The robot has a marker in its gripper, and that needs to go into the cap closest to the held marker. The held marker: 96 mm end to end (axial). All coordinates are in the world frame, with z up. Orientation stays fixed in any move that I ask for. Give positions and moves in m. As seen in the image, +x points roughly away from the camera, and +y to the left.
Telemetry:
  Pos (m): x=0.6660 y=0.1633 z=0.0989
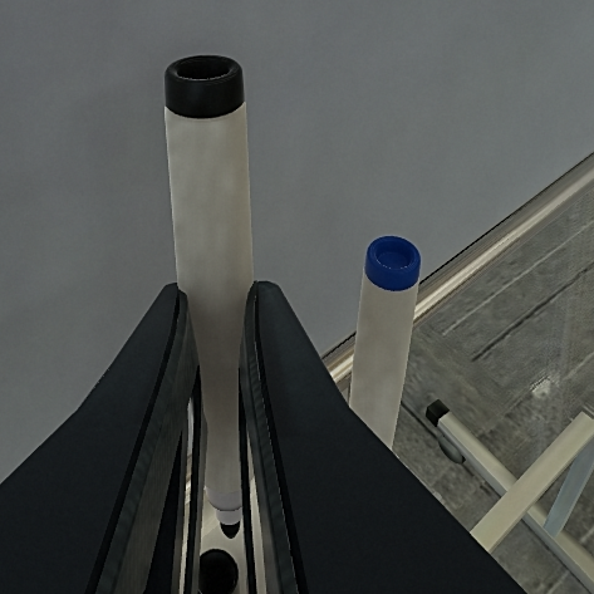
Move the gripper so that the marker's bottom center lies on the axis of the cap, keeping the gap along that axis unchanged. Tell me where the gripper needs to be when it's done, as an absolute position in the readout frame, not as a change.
x=0.6709 y=0.1677 z=0.0989
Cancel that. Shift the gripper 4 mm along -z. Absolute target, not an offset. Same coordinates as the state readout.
x=0.6660 y=0.1633 z=0.0949
